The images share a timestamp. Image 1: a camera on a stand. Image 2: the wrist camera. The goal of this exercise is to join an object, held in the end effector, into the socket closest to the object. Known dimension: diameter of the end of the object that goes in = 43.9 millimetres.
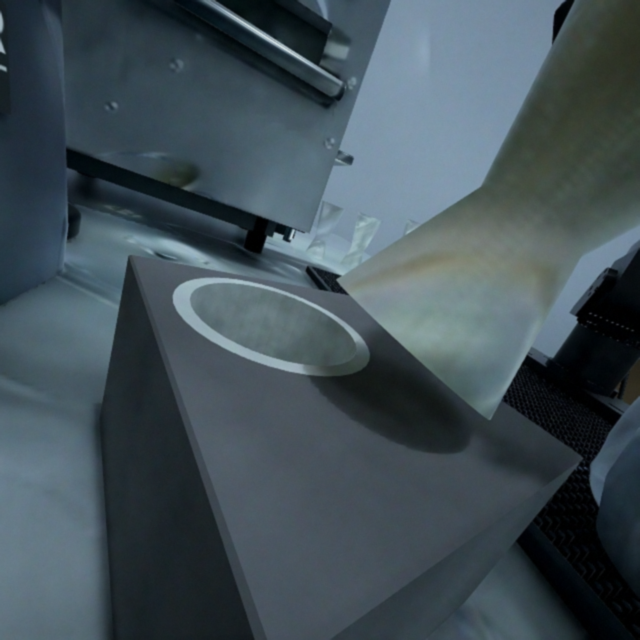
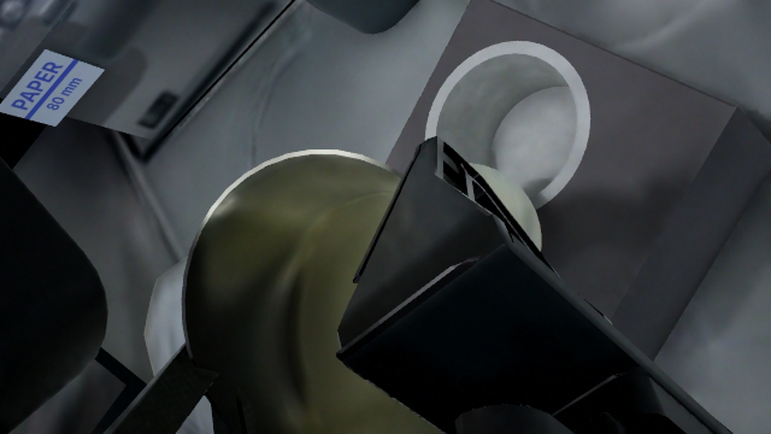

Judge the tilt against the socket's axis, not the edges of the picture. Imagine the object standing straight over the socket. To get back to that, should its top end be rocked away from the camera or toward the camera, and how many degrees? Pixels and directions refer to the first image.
Toward the camera, 10 degrees.
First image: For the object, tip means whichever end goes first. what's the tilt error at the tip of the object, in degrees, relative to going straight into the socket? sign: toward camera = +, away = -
+10°
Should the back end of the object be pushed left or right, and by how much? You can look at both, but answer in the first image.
Left, 19°
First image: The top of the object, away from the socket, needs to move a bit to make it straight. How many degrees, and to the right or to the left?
19° to the left
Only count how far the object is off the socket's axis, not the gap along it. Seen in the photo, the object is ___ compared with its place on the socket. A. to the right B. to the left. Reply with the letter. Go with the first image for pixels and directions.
A
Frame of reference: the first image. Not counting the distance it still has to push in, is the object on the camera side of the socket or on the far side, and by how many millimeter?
On the camera side, 13.2 mm.
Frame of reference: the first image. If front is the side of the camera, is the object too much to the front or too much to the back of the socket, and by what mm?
Too much to the front, 13.2 mm.
